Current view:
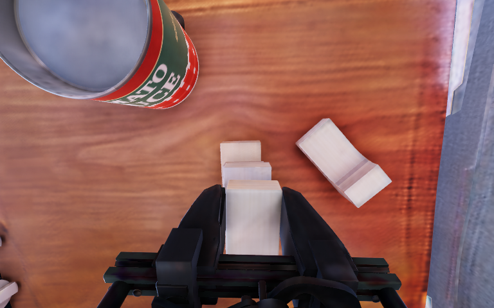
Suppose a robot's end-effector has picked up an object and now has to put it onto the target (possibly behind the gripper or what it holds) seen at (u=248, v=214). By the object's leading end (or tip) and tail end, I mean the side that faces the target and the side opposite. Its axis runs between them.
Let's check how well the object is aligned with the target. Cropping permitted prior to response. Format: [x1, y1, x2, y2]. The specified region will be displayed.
[160, 88, 380, 308]
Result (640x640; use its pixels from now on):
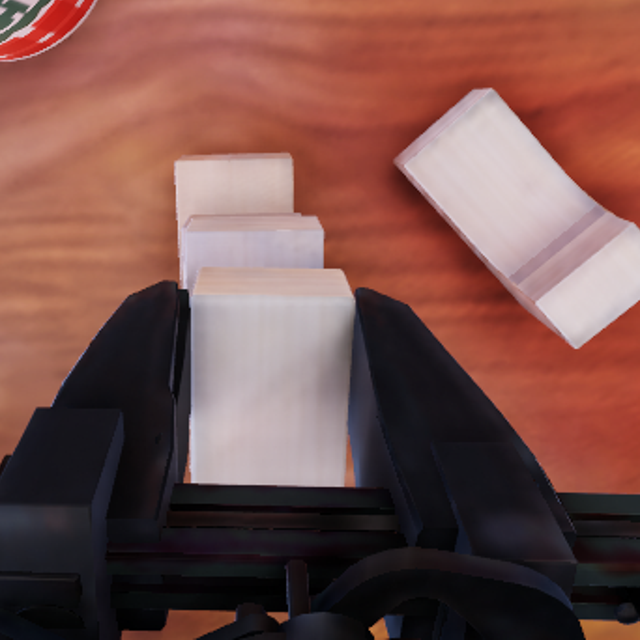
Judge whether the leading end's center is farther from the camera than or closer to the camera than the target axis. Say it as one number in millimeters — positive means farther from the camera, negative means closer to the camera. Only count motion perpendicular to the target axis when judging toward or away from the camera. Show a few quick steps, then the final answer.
Leading end at [267, 399], target at [256, 366]
Gap along the axis ≈ 2.1 mm
Pushed straight on, it lands at [267, 394]
Its miss has a component of 28.2 px farther from the camera
Scale that way ≈ 4.25 px/mm
Offset = 28.2 / 4.25 = 6.6 mm
=> +6.6
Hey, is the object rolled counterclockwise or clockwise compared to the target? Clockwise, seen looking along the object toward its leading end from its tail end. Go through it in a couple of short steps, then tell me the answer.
Across its leading end, its midline runs from [198, 398] to [337, 401]
Matched to the target, that would run from [198, 400] to [337, 399]
So it's rolled about 2° clockwise
=> clockwise
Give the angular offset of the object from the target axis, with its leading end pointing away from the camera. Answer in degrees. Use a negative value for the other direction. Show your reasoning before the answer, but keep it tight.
If it were straight, the object would be seen about 30° from end-on
It's seen about 33° from end-on
Its tail end leans 33 - 30 = 3° farther from the camera, so its leading end points closer to the camera
=> -3
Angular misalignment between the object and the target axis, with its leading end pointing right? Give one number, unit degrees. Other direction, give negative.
0
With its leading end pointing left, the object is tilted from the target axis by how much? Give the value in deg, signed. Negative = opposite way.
0
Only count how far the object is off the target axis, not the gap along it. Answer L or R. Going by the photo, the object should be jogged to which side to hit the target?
L
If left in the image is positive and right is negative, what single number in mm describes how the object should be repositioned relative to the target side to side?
+2.5 mm
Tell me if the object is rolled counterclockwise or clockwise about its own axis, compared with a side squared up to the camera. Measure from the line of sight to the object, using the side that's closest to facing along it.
clockwise
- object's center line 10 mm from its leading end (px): [268, 429]
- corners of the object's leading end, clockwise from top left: [197, 265], [344, 267], [330, 520], [199, 517]
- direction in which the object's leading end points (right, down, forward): [0.01, -0.23, 0.97]
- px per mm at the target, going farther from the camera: 4.3
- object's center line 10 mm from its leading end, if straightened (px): [268, 426]
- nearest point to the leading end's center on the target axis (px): [256, 371]
